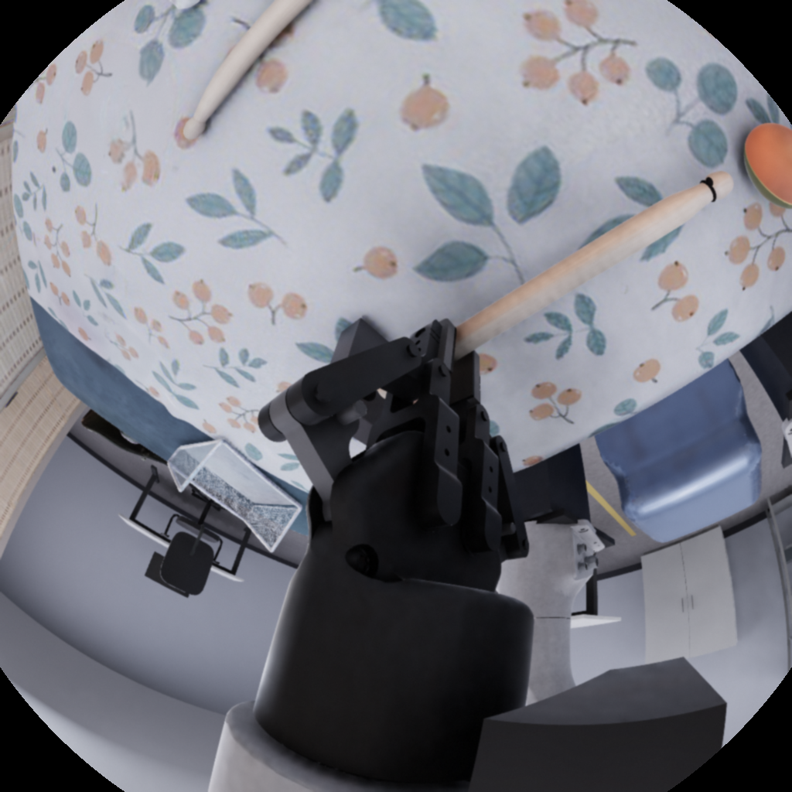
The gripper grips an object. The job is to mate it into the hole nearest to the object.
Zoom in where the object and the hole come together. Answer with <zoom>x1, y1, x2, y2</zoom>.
<zoom>330, 340, 430, 440</zoom>
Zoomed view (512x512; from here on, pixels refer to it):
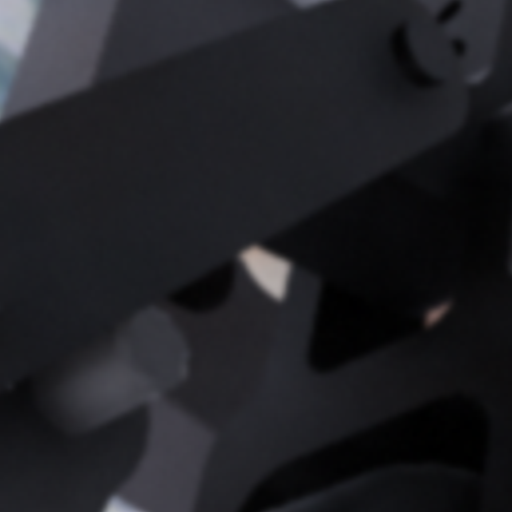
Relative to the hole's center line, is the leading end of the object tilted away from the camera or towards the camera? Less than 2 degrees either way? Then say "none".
Towards
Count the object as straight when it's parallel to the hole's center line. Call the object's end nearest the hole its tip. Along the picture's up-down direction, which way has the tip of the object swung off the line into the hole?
Downward
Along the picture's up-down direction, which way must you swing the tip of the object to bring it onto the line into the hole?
Upward
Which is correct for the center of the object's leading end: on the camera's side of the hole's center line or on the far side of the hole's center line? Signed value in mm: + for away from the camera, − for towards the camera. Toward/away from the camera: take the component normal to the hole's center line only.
-4.3
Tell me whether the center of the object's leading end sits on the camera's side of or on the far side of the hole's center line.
Camera's side
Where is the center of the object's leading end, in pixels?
[263, 259]
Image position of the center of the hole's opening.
[183, 246]
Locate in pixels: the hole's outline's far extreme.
[223, 225]
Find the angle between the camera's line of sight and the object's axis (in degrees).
59
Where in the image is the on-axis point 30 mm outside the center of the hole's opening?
[366, 146]
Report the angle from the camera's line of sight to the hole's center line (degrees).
50
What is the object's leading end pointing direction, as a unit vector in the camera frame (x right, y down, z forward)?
[-0.74, 0.45, 0.49]
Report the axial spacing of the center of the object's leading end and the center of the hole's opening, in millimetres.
13.2
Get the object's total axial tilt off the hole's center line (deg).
8
